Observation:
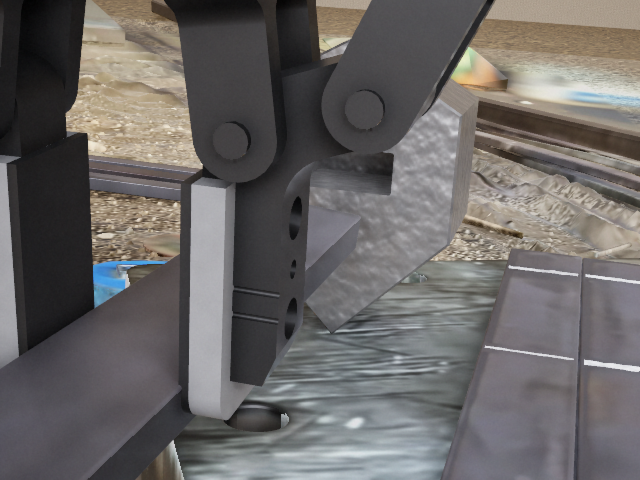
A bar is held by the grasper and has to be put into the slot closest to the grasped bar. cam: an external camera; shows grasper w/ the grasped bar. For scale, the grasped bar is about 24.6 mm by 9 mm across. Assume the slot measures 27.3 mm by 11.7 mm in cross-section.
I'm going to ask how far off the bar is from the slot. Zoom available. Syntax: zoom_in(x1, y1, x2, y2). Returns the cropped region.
zoom_in(250, 70, 490, 310)
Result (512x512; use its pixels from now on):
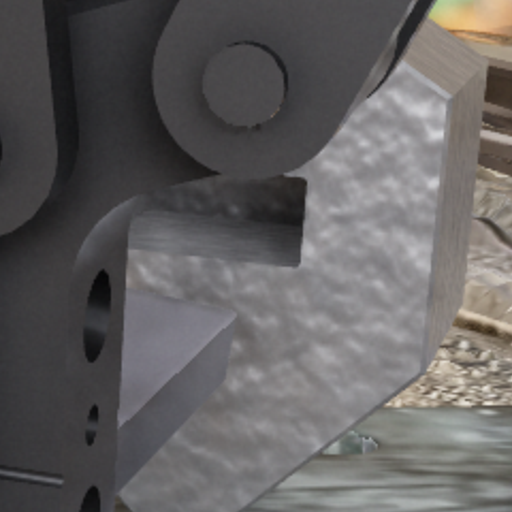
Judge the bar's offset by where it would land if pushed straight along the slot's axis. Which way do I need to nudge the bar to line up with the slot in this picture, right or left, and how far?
Right, 2.8 mm
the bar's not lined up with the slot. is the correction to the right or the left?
to the right
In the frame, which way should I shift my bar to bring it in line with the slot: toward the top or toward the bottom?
top
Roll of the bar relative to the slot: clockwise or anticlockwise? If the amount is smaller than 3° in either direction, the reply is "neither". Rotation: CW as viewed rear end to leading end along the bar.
clockwise
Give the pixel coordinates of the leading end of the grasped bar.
[133, 324]
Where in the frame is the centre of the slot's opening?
[198, 211]
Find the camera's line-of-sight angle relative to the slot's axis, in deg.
16
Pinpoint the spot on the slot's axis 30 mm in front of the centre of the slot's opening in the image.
[141, 254]
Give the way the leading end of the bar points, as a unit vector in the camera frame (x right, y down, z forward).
[0.26, -0.23, 0.94]
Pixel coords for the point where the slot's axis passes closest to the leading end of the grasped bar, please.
[156, 243]
